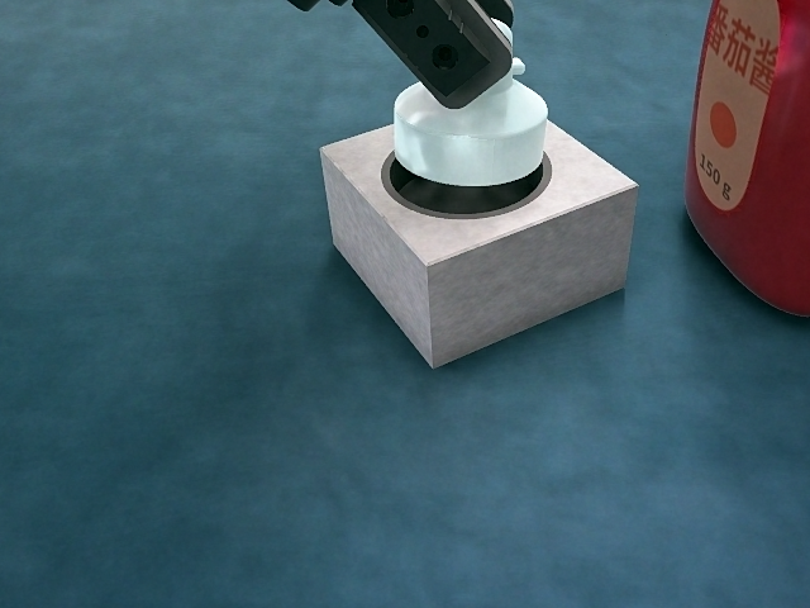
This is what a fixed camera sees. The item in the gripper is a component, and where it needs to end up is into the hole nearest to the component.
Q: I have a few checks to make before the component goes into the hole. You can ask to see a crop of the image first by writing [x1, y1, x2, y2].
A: [340, 0, 660, 320]
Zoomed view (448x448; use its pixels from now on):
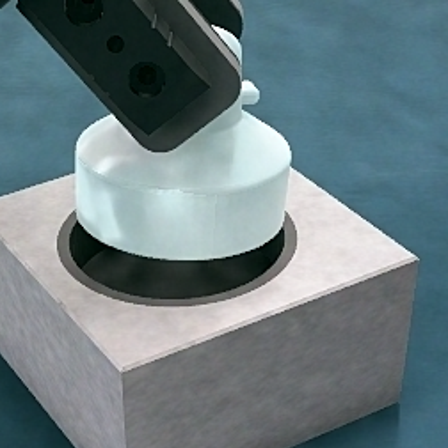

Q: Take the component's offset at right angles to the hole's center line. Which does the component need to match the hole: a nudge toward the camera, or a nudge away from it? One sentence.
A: It needs a nudge toward the camera.

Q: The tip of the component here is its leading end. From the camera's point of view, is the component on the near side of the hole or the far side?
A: The far side.

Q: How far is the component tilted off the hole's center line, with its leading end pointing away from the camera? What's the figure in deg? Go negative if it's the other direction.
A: -6

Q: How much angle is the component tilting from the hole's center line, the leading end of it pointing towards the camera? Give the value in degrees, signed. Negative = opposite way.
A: 6

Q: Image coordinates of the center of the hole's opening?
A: (176, 236)

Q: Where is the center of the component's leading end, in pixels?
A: (179, 212)

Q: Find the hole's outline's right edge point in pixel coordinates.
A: (284, 233)

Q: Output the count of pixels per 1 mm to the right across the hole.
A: 4.9

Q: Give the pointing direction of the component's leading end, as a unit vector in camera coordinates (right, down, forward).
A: [-0.01, 0.81, 0.58]

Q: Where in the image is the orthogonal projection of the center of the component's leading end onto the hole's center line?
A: (175, 218)

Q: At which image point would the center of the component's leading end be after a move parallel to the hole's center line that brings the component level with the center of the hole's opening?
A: (179, 230)

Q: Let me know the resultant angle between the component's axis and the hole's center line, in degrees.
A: 7 deg
